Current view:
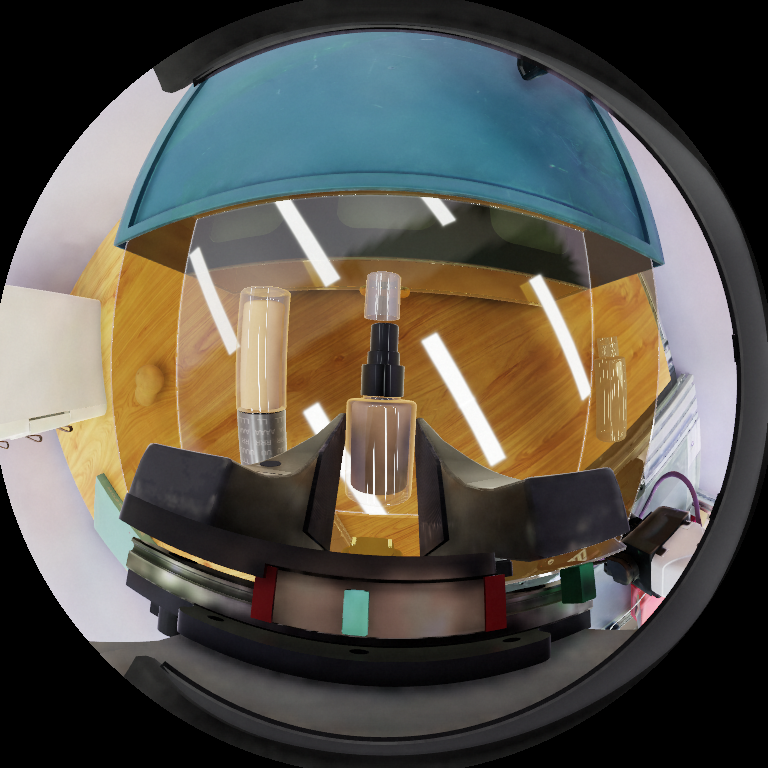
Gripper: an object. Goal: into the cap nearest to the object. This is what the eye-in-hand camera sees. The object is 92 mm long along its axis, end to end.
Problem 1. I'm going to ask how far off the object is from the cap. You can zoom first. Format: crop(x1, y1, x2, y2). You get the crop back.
crop(300, 280, 450, 430)
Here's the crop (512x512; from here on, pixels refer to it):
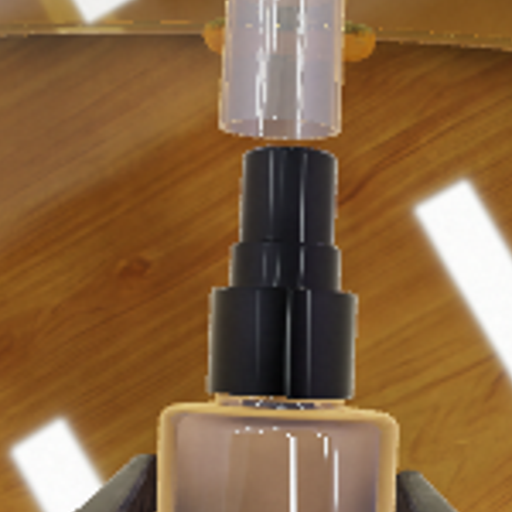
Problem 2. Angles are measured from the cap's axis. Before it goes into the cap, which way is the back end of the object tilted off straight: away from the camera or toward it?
The back end is tilted 4° toward the camera.
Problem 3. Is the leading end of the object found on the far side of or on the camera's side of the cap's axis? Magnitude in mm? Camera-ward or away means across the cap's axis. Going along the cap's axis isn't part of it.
Unclear from this view: probably between 14 mm to the camera's side and 0 mm. A closer look or another angle would help.
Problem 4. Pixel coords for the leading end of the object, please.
[290, 154]
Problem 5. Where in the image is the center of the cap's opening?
[279, 129]
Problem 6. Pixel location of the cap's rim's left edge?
[223, 127]
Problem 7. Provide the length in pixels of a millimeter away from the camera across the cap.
1.0
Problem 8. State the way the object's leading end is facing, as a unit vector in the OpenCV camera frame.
[0.04, -1.00, 0.00]
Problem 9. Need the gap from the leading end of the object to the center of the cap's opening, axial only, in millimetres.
4 mm
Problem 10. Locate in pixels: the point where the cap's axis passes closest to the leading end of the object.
[278, 156]
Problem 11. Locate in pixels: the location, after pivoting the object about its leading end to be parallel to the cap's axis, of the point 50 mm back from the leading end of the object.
[276, 471]
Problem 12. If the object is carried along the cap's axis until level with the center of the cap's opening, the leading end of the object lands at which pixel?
[291, 127]
